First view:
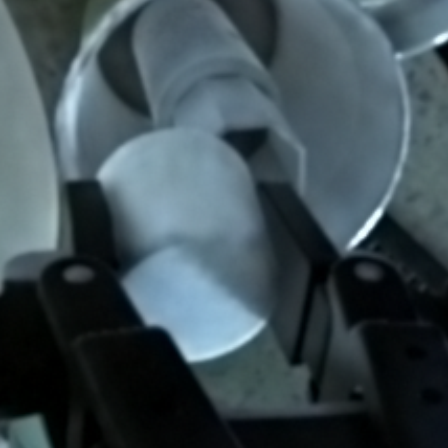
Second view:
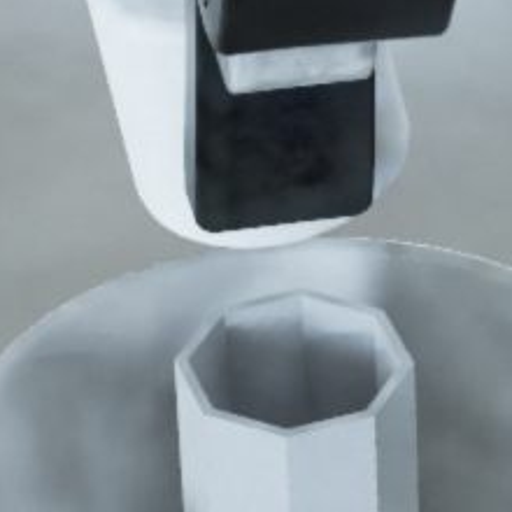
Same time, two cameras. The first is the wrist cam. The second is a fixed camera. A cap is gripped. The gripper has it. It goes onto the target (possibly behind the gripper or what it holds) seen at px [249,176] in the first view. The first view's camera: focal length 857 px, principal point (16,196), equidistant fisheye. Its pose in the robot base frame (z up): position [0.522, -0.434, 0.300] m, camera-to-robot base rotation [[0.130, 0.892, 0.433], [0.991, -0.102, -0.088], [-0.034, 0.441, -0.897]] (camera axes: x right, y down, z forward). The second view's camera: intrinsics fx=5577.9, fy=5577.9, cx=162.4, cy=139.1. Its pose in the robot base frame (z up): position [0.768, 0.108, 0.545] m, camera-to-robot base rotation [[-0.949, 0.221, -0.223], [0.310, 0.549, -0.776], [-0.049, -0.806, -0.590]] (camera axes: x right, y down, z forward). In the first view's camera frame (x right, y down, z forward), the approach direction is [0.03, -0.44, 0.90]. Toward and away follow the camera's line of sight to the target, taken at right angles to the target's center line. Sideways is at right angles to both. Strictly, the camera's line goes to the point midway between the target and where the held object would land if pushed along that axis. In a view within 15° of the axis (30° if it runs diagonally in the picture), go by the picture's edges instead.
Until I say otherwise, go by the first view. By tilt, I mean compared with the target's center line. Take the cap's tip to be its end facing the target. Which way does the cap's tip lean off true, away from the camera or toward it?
Toward

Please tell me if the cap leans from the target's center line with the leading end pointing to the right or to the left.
right

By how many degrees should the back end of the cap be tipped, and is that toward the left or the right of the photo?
3°, toward the right.

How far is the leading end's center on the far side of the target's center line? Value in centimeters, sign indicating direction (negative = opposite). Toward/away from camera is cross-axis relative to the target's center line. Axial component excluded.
-1.08

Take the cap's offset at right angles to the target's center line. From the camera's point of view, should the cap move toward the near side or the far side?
Toward the far side.
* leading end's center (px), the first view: (171,193)
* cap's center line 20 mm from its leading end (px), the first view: (184,253)
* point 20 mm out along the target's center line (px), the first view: (269,216)
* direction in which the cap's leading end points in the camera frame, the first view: [0.02, -0.58, 0.81]
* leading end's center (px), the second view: (274,163)
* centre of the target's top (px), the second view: (294,361)
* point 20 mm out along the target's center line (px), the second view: (289,229)
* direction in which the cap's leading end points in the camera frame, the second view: [0.21, 0.76, 0.61]
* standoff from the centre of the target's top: 1.46 cm
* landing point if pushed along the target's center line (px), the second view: (279,258)
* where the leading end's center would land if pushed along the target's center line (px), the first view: (162,165)

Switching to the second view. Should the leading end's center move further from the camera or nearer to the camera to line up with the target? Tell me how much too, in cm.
2.07 cm nearer

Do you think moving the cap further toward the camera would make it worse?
No
